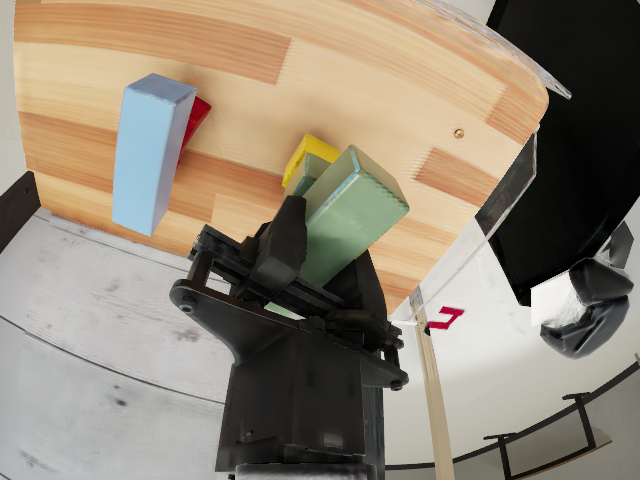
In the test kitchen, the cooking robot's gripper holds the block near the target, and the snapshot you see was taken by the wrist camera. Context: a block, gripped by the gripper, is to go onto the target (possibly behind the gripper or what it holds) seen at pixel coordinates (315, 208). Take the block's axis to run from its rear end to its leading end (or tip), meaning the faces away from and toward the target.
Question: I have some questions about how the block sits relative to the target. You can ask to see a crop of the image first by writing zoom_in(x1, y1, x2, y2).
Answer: zoom_in(230, 90, 430, 290)
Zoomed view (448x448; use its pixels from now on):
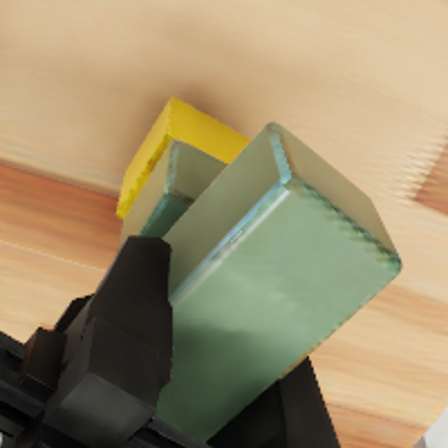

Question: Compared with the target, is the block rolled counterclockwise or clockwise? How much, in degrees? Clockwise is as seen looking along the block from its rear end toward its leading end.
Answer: 13.5 degrees clockwise

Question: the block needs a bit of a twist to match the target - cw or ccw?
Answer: ccw

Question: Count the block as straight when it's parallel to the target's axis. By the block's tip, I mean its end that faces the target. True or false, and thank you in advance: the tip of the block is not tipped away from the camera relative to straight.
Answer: False

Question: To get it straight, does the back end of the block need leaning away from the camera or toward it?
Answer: Away from the camera

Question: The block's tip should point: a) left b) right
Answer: b

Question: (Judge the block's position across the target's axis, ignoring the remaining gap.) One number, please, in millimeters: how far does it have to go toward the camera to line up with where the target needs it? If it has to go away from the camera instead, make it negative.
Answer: +4.3 mm

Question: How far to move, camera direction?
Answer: 4.3 mm toward the camera.

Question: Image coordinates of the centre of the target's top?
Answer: [191, 265]

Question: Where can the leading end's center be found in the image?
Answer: [192, 295]

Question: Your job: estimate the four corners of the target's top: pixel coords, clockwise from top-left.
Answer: [158, 190], [279, 241], [220, 330], [109, 288]

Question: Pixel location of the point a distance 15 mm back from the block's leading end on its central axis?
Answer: [194, 335]

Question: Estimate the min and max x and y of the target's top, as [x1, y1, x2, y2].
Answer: [109, 190, 279, 330]

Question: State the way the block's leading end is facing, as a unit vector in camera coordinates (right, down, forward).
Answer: [-0.04, -0.61, 0.79]

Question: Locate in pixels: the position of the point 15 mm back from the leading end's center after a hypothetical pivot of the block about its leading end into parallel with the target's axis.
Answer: [189, 338]

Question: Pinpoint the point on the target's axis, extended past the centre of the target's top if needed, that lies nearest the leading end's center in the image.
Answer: [190, 280]

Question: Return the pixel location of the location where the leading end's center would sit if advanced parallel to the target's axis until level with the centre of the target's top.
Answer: [192, 280]
